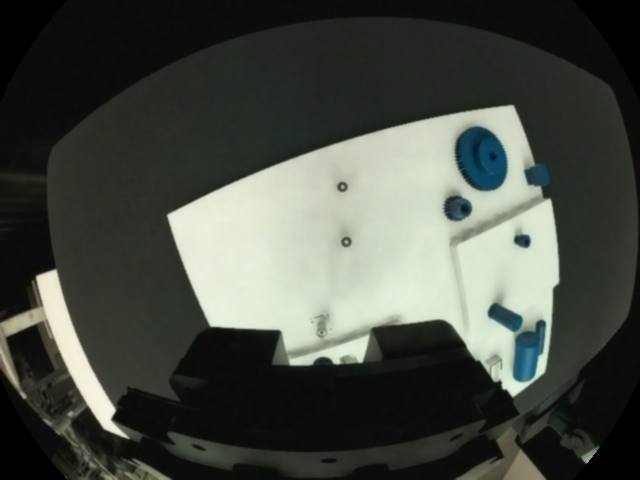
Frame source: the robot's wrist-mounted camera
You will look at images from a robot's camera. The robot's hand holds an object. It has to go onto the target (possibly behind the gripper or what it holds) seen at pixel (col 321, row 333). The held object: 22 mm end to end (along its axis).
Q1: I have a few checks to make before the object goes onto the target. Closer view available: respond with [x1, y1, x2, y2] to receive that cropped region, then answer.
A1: [260, 300, 360, 400]
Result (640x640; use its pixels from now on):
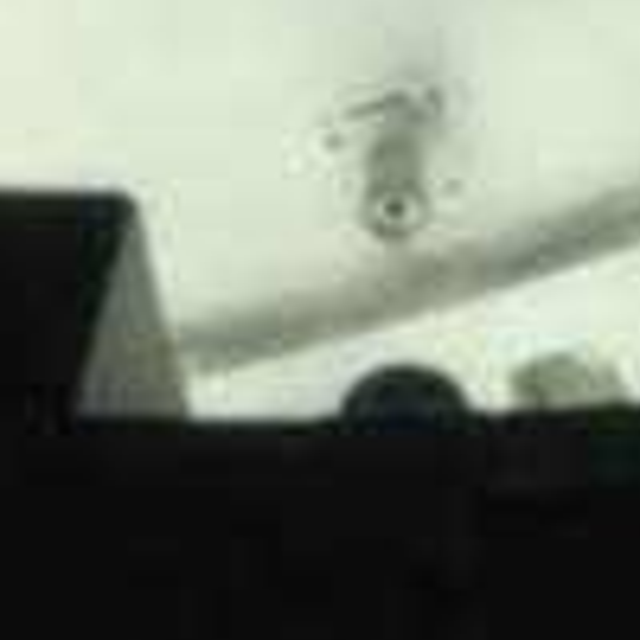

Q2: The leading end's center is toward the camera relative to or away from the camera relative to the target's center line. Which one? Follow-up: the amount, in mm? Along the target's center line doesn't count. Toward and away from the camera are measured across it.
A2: 7 mm away

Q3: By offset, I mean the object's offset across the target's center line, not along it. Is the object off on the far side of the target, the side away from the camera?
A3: Yes

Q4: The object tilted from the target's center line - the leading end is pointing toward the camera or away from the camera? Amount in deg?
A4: Can't tell exactly from this view: somewhere between 18.0° toward and 11.0° away. I'd look again from closer, or from another side.

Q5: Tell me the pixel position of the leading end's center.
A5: (404, 412)

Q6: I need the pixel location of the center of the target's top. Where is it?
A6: (395, 214)

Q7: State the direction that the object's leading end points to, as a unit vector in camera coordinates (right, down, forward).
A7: [-0.01, -0.14, 0.99]

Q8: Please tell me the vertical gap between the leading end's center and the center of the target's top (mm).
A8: 35

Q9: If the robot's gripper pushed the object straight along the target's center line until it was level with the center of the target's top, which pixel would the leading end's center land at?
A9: (399, 258)

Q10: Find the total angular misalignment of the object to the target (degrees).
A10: 2.5
